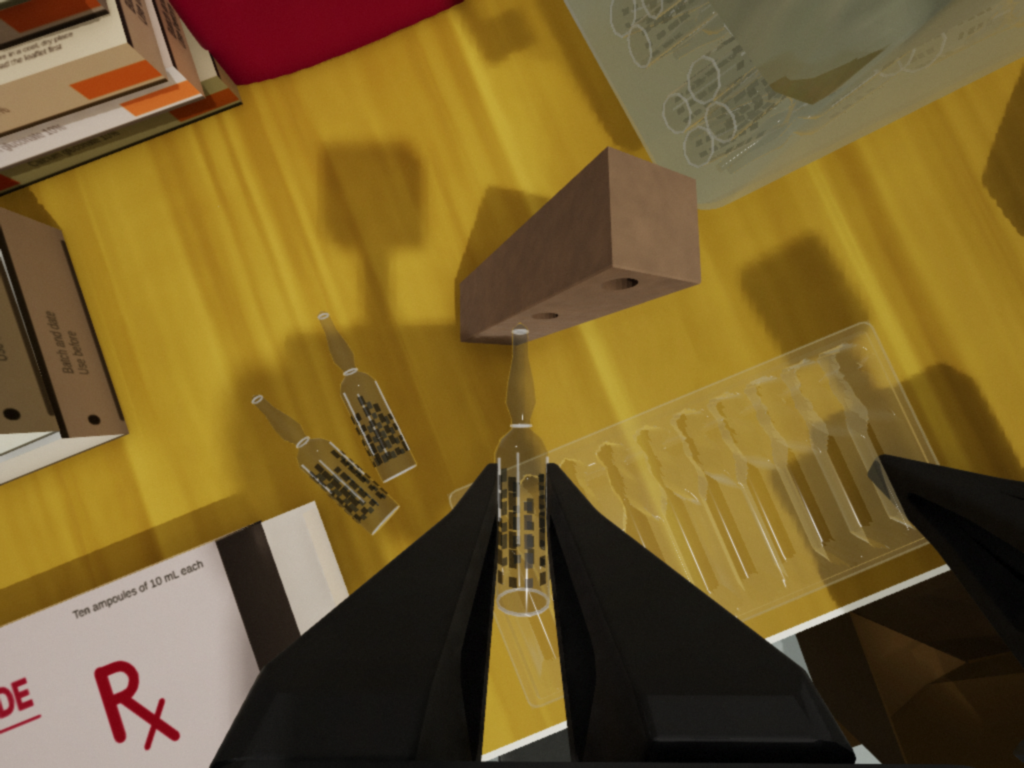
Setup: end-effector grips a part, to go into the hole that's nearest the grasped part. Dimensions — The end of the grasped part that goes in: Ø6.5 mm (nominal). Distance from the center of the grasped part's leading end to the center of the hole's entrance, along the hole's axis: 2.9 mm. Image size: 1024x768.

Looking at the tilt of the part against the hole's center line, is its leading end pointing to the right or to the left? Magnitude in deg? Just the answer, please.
Right, 1°
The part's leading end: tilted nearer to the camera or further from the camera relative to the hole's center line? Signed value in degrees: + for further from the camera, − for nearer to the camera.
1
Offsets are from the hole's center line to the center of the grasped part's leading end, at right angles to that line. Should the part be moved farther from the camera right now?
Yes
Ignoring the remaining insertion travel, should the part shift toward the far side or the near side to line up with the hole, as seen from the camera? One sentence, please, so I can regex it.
It should shift toward the far side.
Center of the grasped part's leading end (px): (520, 322)
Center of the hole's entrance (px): (544, 316)
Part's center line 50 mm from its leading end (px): (521, 485)
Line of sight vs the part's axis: 77°
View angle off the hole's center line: 76°
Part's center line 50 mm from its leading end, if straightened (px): (524, 485)
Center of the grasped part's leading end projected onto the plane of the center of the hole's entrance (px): (519, 313)
